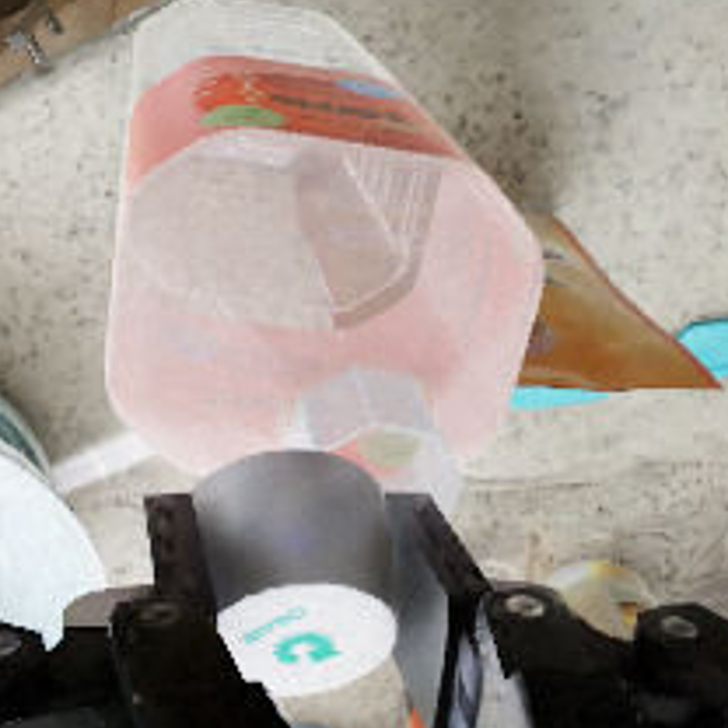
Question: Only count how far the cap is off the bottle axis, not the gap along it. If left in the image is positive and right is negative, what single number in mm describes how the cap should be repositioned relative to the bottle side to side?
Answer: -16.1 mm
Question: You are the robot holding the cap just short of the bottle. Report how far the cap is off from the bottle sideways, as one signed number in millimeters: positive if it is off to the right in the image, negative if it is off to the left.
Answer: -16.1 mm
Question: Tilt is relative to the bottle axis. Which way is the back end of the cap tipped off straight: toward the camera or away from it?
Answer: The back end is tipped away from the camera.
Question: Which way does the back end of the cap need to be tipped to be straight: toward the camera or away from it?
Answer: The back end needs to be tipped toward the camera.
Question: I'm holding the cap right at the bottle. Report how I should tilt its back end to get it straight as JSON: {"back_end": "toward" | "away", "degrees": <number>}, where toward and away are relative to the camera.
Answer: {"back_end": "toward", "degrees": 16}
